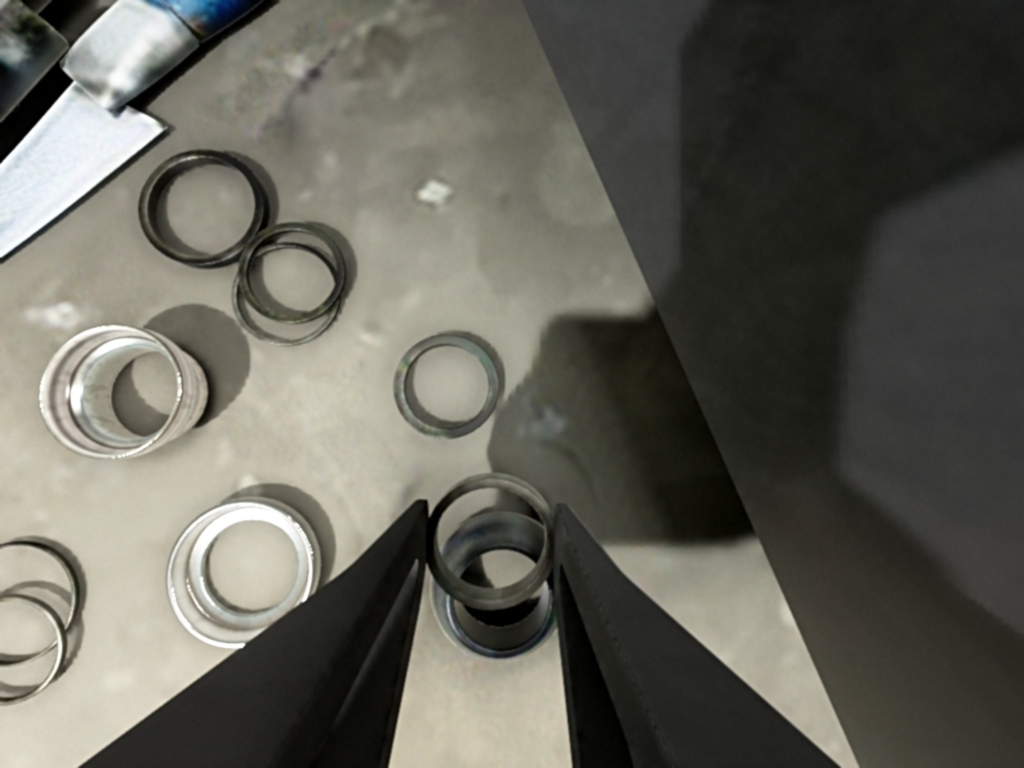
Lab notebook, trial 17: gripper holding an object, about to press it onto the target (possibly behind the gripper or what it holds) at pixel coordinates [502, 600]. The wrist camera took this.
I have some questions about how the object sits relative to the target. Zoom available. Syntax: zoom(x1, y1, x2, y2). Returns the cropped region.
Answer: zoom(260, 340, 670, 750)
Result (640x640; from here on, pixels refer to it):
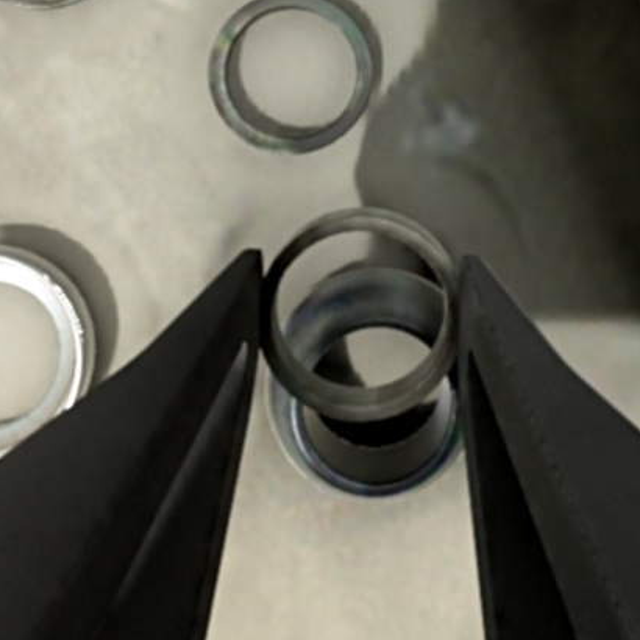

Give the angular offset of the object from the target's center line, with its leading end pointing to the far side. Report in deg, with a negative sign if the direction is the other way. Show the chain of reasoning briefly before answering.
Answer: If it were straight, the object would be seen about 16° from end-on
It's seen about 23° from end-on
Its tail end leans 23 - 16 = 7° to the far side, so its leading end points to the near side
=> -7

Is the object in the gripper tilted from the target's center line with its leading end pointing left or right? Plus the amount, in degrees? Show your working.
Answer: Leading end at (361, 304)
10 mm back along its center line: (359, 330)
If it were straight, that would be at (361, 322)
The difference has a component of 2.4 px left
At about 6.22 px/mm, that's 2.4 / 6.22 = 0.4 mm
Its tail end leans asin(0.4 / 10) = 2° that way, so its leading end points right
=> Right, 2°

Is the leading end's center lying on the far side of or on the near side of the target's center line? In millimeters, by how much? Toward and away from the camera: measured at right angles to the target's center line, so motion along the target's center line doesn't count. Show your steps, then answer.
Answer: Leading end at (361, 304), target at (377, 405)
Gap along the axis ≈ 17.2 mm
Pushed straight on, it lands at (361, 280)
Its miss has a component of 126.4 px to the near side
Scale that way ≈ 5.09 px/mm
Offset = 126.4 / 5.09 = 24.8 mm
=> Near side, 24.8 mm

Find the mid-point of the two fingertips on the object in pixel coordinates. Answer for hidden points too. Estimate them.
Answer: (361, 278)

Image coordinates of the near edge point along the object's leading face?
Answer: (356, 206)

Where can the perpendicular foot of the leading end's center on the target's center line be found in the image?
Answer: (380, 450)
